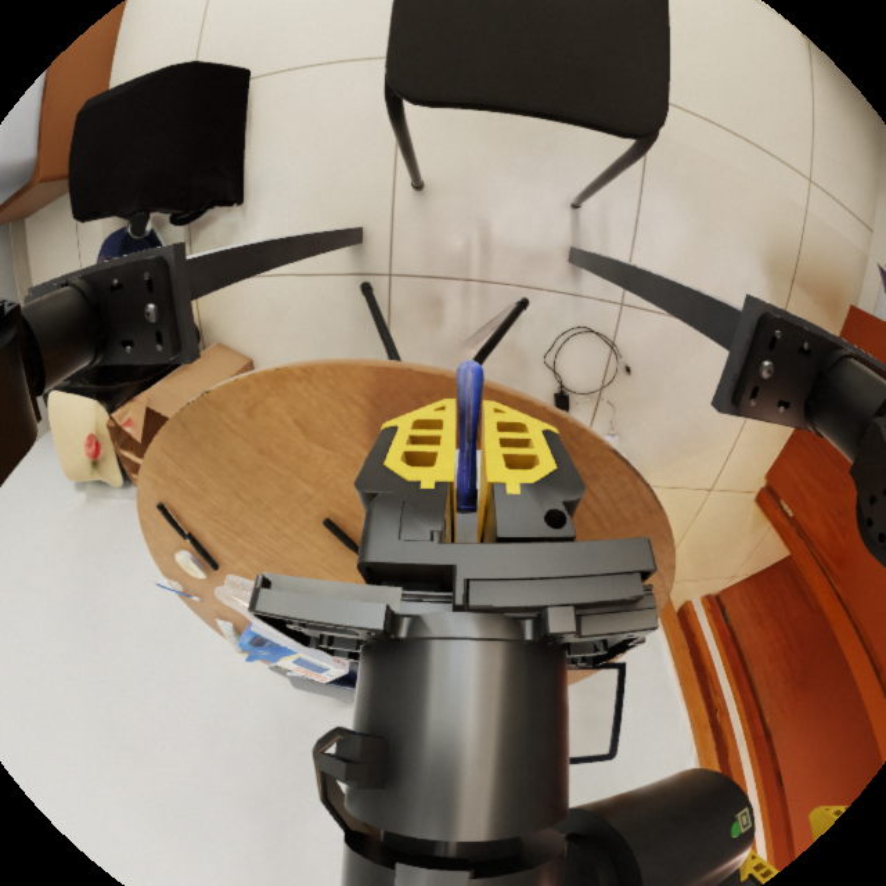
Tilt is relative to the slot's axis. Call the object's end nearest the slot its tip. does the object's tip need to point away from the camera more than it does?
no

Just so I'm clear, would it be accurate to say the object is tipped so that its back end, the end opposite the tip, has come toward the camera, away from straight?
Yes
